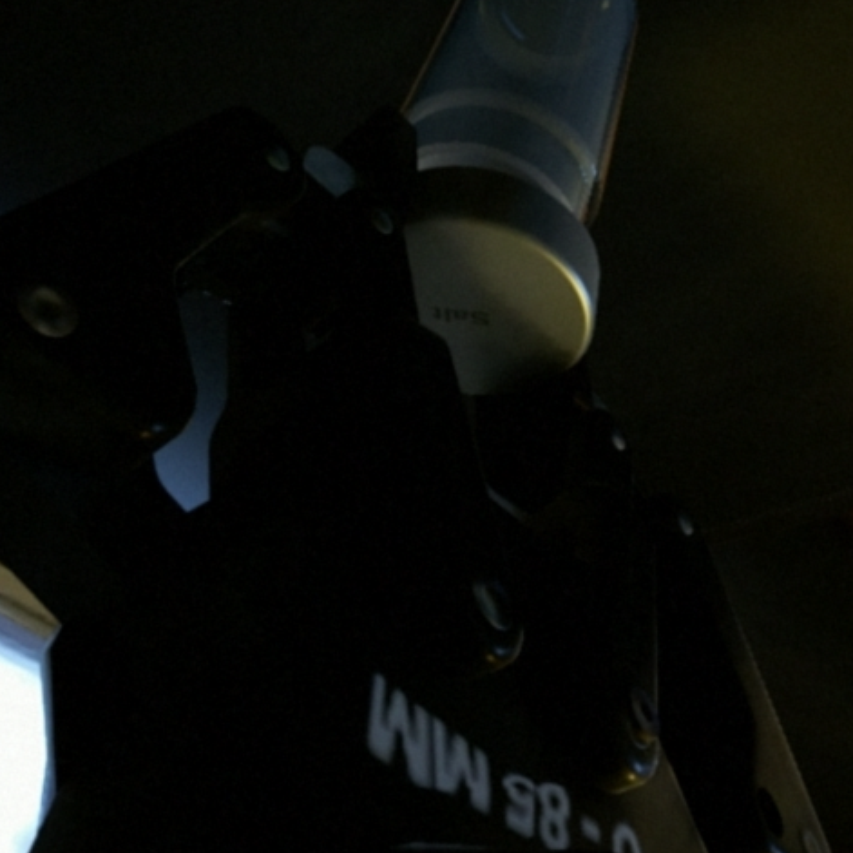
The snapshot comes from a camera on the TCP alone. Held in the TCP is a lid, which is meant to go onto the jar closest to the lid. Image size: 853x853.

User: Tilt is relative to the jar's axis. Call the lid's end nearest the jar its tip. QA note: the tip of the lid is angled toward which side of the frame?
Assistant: Left
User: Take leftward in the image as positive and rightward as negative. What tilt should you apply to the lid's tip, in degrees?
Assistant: -3°
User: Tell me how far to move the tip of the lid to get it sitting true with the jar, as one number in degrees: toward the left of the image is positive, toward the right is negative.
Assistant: -3°
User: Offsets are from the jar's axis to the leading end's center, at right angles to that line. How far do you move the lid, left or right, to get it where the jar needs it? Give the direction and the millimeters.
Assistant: 2 mm left
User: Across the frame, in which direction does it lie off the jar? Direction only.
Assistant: right
